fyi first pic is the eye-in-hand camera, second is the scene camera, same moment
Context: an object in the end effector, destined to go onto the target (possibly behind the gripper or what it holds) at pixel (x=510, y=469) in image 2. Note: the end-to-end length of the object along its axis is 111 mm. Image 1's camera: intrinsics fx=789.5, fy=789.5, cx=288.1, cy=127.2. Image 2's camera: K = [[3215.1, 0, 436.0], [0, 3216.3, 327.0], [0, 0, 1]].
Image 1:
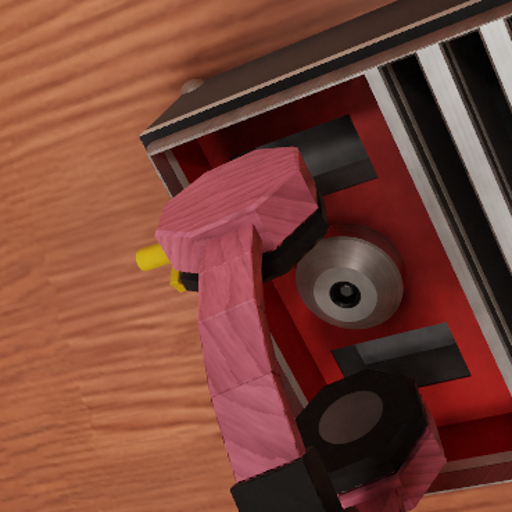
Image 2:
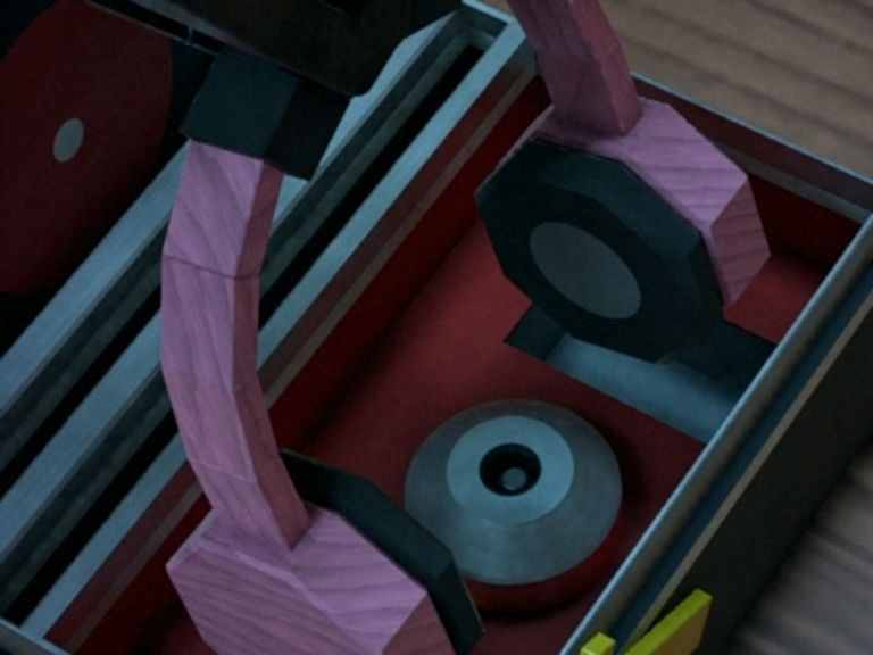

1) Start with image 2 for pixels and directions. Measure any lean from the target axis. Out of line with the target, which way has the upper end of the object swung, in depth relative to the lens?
Away from the lens
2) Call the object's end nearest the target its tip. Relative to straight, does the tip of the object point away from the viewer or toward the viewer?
toward
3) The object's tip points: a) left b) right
b
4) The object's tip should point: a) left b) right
a
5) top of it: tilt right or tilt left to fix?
right
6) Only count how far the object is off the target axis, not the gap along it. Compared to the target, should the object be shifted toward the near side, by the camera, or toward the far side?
Toward the far side, 12.4 mm.
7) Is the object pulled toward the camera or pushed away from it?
pulled
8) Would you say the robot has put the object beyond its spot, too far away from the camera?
No
